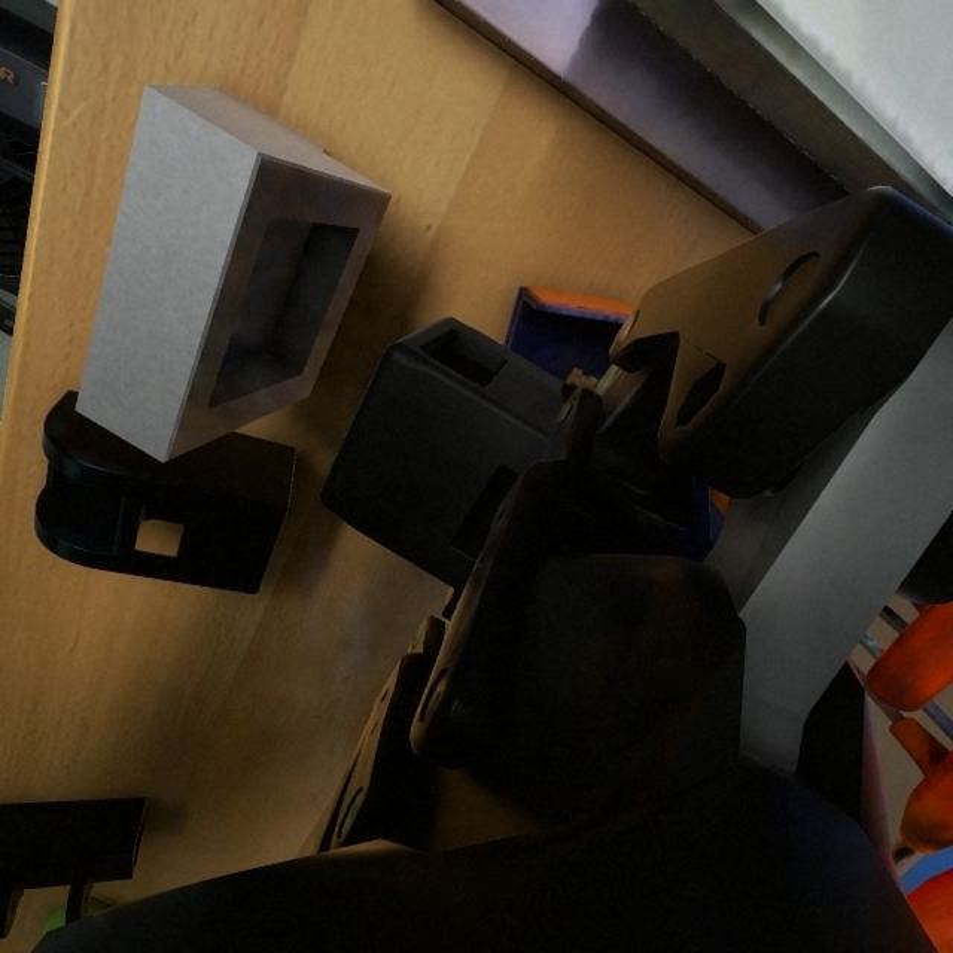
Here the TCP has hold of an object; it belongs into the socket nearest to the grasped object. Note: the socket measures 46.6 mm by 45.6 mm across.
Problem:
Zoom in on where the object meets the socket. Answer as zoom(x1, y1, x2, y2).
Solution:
zoom(0, 150, 490, 640)
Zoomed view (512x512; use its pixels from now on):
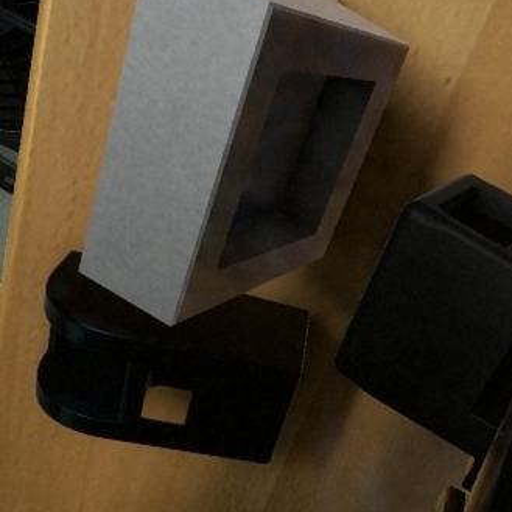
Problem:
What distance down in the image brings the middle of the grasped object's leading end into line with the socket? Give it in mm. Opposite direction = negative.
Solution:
-7.2
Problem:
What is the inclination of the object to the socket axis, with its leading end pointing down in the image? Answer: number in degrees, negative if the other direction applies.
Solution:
0
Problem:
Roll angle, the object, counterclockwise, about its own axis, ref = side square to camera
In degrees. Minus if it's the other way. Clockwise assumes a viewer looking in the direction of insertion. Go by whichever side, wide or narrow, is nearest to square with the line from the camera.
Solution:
+25
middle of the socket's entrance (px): (302, 169)
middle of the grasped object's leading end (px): (400, 262)
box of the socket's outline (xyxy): [215, 69, 376, 271]
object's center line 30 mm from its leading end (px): (506, 326)
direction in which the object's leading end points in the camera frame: [-0.86, -0.52, -0.01]
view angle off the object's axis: 79°
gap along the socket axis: 32.0 mm
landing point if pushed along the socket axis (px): (286, 194)
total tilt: 1°
